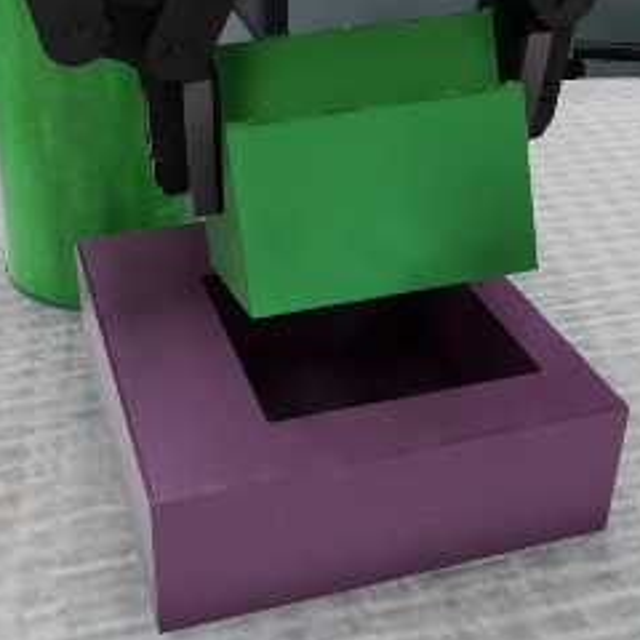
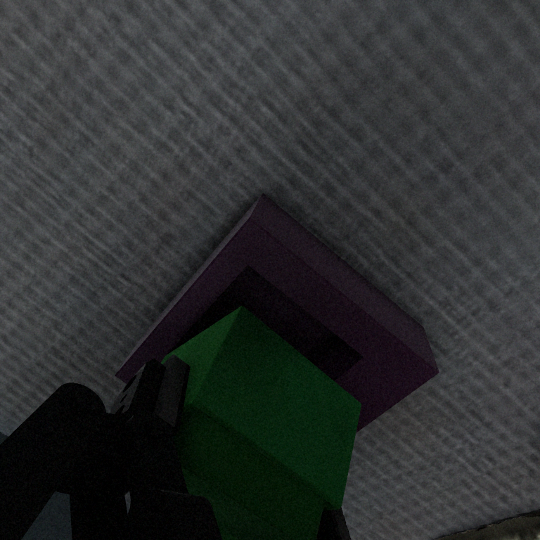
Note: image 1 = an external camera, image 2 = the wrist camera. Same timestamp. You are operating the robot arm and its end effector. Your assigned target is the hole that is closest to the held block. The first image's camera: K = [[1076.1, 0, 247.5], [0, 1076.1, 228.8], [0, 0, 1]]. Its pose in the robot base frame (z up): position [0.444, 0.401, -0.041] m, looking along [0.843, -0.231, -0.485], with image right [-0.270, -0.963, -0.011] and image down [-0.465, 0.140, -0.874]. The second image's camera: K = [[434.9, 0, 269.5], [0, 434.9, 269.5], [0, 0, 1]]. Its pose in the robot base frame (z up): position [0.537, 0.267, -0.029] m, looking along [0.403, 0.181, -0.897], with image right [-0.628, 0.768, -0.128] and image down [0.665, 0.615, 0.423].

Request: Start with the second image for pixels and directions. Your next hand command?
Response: Swing the held block's rear end 8 degrees right and 19 degrees closer to the camera, pivoting on its leading end. Twist it 5 degrees counterclockwise, as seen from its rear end. Then push it straight in.
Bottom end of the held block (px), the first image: (359, 267)
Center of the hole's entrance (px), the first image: (359, 320)
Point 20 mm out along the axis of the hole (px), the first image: (362, 246)
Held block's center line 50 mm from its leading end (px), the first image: (333, 45)
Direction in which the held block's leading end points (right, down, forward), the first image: [0.13, 0.98, 0.17]
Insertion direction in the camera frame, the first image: [0.01, 0.87, 0.49]
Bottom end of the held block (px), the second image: (257, 378)
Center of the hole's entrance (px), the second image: (261, 355)
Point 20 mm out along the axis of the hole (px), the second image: (254, 386)
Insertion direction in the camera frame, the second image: [0.13, -0.42, 0.90]
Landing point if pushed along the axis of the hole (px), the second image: (262, 356)
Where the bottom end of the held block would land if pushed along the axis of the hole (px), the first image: (356, 319)
